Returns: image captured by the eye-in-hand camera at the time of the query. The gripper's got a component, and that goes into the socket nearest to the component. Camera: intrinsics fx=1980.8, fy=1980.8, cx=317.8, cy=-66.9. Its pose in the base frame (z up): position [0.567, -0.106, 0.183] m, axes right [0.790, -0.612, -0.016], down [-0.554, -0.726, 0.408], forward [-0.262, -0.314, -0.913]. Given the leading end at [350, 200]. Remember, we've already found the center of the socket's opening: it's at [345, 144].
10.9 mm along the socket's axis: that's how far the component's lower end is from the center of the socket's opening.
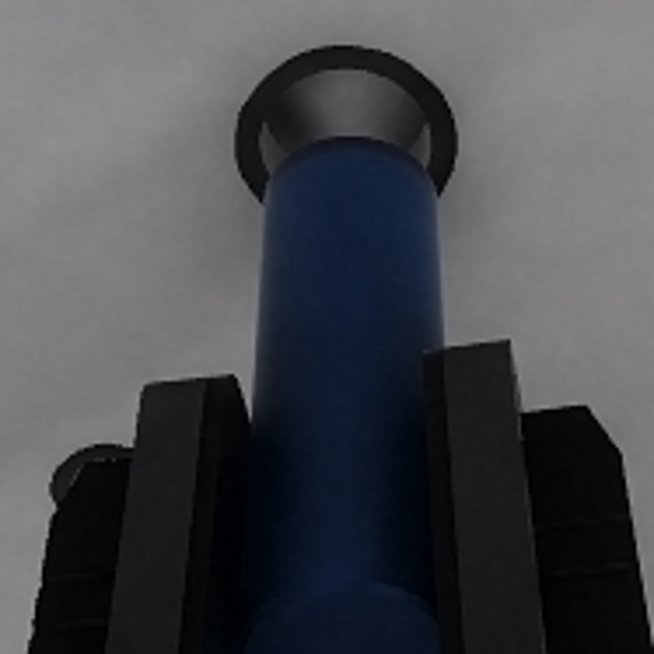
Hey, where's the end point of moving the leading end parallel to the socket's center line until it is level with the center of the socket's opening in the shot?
[350, 140]

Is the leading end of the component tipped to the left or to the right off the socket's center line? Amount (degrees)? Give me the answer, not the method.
0 deg

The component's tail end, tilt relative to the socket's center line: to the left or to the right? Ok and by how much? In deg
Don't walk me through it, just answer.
0 deg

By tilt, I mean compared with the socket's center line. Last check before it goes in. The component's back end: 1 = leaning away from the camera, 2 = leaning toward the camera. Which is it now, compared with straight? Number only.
1

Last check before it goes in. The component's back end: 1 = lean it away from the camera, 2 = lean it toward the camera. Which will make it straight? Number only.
2

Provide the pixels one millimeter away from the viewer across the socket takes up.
8.9

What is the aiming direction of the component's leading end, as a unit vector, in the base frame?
[0.09, 0.11, -0.99]

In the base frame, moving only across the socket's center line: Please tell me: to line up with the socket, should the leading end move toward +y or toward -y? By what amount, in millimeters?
0 mm

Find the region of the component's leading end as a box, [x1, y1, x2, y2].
[264, 132, 436, 264]

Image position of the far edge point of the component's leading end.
[350, 265]

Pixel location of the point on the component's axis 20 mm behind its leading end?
[349, 355]

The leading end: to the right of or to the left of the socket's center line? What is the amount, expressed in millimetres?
1 mm right

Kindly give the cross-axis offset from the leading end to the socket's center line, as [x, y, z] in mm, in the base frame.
[-0.7, -0.1, 0.0]

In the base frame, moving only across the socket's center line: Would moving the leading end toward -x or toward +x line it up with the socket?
-x

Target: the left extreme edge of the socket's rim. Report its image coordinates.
[259, 144]

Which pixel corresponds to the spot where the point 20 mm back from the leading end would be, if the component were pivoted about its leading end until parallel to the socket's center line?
[350, 328]

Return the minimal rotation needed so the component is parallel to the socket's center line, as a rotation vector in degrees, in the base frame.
[-7, 5, 0]

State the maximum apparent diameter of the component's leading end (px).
173

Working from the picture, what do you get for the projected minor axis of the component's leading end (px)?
132
